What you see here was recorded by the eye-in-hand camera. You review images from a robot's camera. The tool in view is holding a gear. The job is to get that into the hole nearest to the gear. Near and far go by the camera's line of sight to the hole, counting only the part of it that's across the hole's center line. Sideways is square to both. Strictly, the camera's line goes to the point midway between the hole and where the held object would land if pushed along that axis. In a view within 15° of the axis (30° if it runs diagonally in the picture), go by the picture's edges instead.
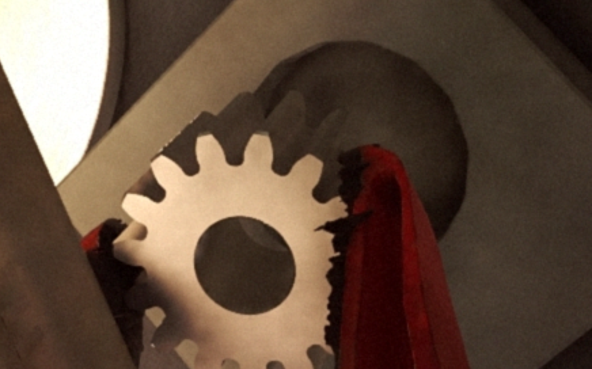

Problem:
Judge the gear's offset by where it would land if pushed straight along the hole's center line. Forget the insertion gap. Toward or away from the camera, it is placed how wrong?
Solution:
Too far away from the camera

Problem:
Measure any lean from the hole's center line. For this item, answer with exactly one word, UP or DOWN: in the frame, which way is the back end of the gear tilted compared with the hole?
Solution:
DOWN

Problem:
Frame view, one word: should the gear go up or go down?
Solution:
up

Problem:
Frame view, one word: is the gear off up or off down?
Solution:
down

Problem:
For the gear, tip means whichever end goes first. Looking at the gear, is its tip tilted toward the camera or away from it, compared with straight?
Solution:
away
